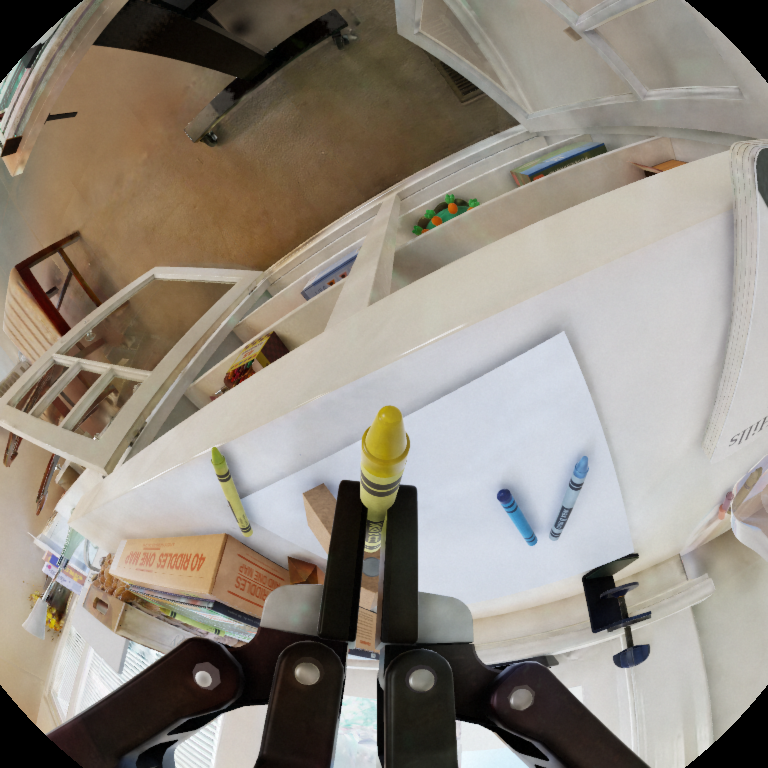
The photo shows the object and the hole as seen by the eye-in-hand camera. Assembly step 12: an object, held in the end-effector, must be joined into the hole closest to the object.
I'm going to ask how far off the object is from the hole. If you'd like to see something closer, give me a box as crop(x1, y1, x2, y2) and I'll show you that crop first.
crop(290, 480, 420, 610)
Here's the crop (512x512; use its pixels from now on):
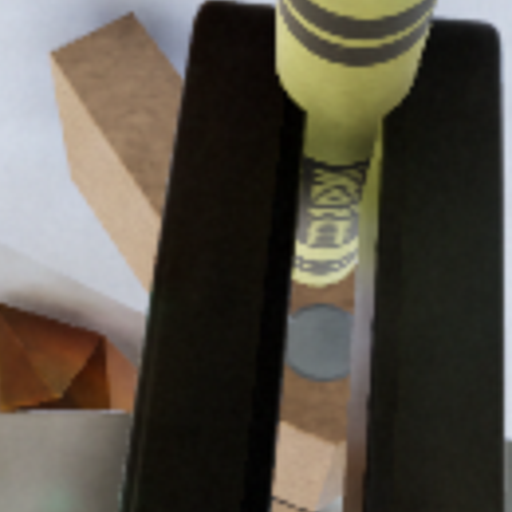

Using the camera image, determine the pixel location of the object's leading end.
(317, 247)

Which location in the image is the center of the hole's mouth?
(322, 342)

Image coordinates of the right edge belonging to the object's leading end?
(358, 254)

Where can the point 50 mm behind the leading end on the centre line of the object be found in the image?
(341, 94)

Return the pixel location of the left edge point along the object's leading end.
(276, 239)

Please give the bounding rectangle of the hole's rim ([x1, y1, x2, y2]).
[284, 308, 360, 377]

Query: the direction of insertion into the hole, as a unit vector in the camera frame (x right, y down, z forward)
[-0.10, 0.77, 0.63]

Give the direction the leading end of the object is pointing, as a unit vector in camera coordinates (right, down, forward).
[-0.07, 0.62, 0.78]

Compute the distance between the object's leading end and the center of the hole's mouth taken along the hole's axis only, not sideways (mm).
27.7 mm

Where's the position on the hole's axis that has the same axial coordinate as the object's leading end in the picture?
(342, 249)

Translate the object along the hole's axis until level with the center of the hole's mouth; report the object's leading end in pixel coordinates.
(301, 340)

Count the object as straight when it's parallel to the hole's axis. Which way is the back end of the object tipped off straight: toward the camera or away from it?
The back end is tipped toward the camera.

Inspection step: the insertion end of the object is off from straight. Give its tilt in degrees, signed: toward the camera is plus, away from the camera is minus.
-13°

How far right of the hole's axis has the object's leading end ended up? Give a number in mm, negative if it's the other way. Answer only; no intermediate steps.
-2.4

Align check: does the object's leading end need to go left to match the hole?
No
